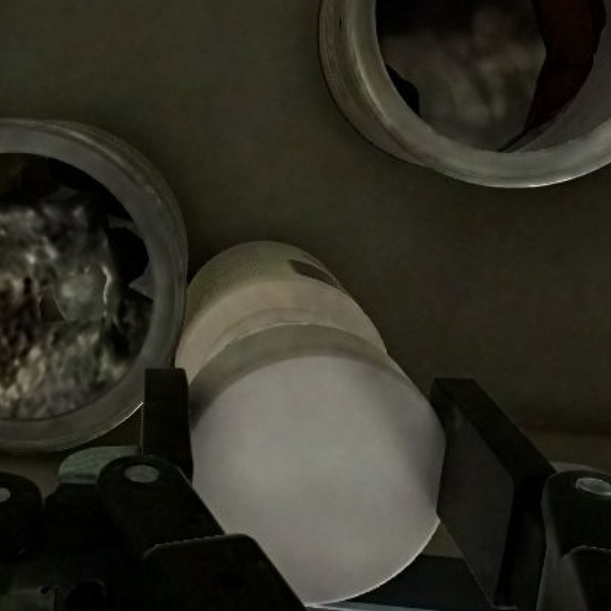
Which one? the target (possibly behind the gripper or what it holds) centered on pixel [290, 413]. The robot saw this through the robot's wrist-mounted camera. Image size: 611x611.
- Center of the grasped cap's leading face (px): [297, 445]
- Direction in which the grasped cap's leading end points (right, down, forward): [0.01, -0.22, 0.97]
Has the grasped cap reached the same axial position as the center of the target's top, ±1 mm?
No
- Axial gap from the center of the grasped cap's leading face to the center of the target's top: 29.4 mm
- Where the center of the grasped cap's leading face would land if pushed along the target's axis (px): [282, 398]
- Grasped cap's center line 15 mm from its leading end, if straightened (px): [306, 476]
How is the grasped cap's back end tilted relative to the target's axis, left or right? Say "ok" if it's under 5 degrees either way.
ok
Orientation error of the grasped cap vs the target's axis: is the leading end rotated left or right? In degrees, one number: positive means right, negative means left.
-2
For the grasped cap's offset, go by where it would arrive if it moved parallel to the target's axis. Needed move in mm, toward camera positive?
-3.6 mm
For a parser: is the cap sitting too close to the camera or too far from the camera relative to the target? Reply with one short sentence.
It is too close to the camera.
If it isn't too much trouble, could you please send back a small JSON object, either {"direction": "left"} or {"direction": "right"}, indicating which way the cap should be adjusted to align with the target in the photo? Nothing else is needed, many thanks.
{"direction": "right"}
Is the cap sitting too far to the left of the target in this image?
Yes
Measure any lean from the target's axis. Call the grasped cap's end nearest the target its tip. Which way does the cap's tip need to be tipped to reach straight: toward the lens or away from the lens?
Away from the lens, by 5°.
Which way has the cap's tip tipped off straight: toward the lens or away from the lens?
Toward the lens, by 5°.
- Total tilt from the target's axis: 5 degrees
